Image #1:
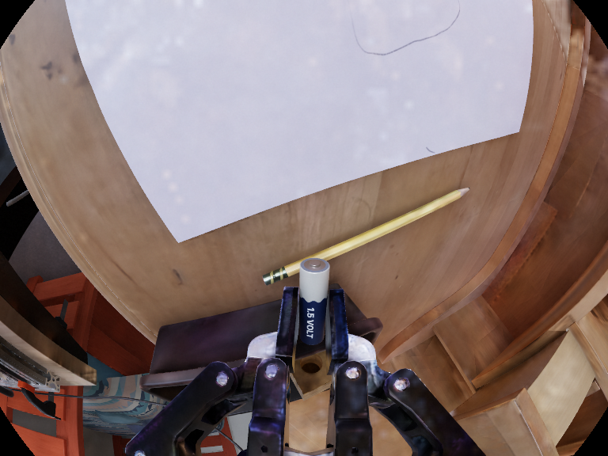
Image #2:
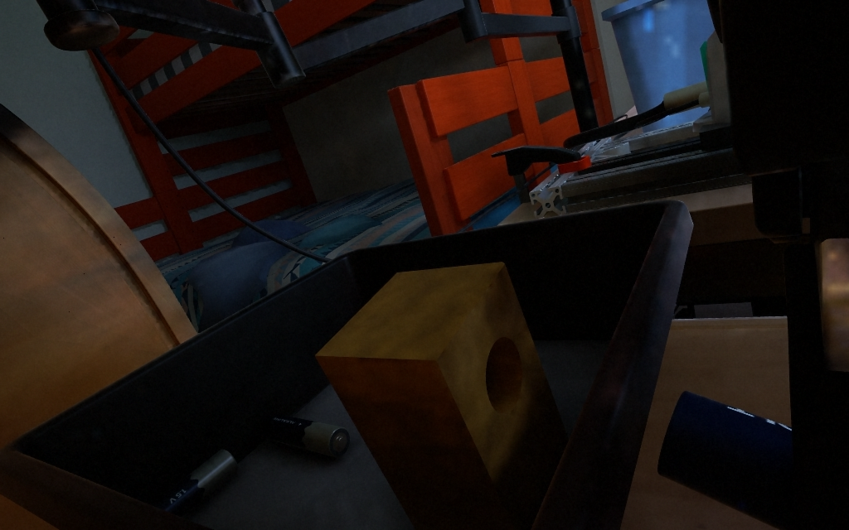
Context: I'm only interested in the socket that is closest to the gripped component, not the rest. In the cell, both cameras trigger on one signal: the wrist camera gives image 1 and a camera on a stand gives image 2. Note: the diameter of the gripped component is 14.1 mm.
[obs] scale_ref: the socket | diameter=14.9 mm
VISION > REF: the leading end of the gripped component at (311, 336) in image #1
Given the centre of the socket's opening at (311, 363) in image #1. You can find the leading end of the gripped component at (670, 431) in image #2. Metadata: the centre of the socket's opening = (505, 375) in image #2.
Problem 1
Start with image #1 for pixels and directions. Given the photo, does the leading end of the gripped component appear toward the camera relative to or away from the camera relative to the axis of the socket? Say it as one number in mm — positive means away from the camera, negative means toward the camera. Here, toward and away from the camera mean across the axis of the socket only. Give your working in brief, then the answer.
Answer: Image #1: leading end at (311, 336), socket at (311, 363)
Image #2: leading end at (670, 431), socket at (505, 375)
Let g be the gap along the axis, d the offset away from image #1's camera, and s the offset to the right in image #1
s ≈ -0.9 mm
In image #1 it looks 15.8 mm out along the axis: 0.3 g + 0.96 d + 0.01 s = 15.8
In image #2 it looks 26.5 mm out along the axis: 0.88 g + 0.09 d - 0.46 s = 26.5
Solving: g = 28.9 mm, d = 7.4 mm
Final answer: 7.4
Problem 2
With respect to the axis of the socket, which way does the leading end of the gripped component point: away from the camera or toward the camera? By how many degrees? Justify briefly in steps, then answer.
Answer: If it were straight, the gripped component would be seen about 24° from end-on
It's seen about 42° from end-on
Its rear end leans 42 - 24 = 18° away from the camera, so its leading end points toward the camera
Final answer: 18° toward
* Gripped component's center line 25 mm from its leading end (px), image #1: (313, 304)
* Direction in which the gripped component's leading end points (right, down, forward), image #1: [-0.01, 0.92, 0.38]
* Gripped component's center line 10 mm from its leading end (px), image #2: (742, 460)
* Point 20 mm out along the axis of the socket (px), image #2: (609, 381)
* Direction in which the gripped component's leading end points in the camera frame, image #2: [-0.78, -0.24, 0.58]
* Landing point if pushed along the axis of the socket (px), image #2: (509, 413)
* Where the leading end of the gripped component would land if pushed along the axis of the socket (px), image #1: (310, 352)
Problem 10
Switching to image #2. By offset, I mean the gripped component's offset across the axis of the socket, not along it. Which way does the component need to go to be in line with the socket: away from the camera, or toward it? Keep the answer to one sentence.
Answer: It needs to go toward the camera.
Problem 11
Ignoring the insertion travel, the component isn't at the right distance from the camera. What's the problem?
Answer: It's too far from the camera.
